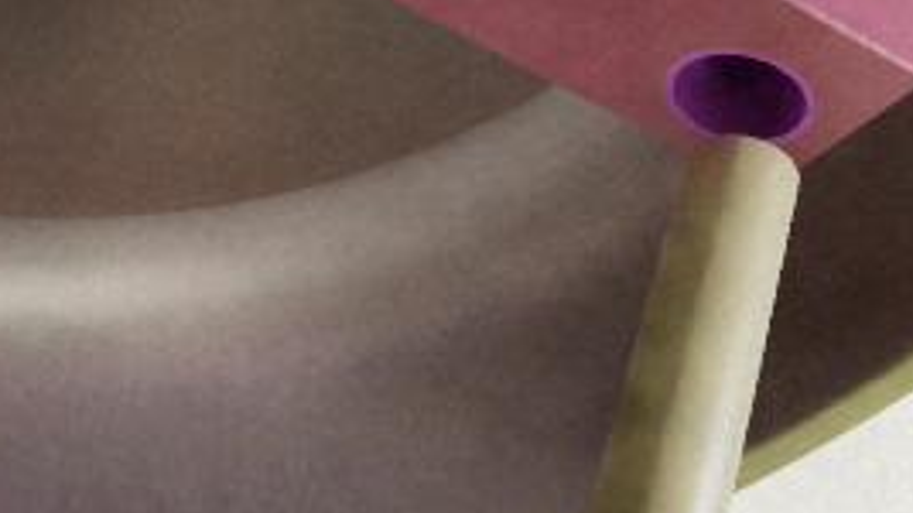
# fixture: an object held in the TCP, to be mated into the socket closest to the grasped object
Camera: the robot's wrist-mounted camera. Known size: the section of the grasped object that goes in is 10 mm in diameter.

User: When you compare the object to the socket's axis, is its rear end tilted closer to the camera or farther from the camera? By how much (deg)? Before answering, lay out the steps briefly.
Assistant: If it were straight, the object would be seen about 56° from end-on
It's seen about 49° from end-on
Its rear end leans 56 - 49 = 7° closer to the camera, so its leading end points farther from the camera
So: closer, 7 deg
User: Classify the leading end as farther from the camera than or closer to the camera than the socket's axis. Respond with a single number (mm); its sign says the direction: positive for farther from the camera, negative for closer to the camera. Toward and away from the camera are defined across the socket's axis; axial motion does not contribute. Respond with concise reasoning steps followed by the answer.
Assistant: Leading end at (741, 174), socket at (738, 99)
Gap along the axis ≈ 4.9 mm
Pushed straight in, it lands at (752, 129)
Its miss has a component of 26.5 px farther from the camera
Scale that way ≈ 6.85 px/mm
Offset = 26.5 / 6.85 = 3.9 mm
So: 3.9
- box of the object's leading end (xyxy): [685, 135, 798, 211]
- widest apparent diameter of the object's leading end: 114 px
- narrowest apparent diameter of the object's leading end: 75 px
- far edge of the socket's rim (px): (729, 137)
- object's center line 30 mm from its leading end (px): (669, 470)
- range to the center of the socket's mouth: 11.7 cm
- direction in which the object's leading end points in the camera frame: [0.26, -0.81, 0.52]
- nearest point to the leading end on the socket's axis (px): (727, 145)
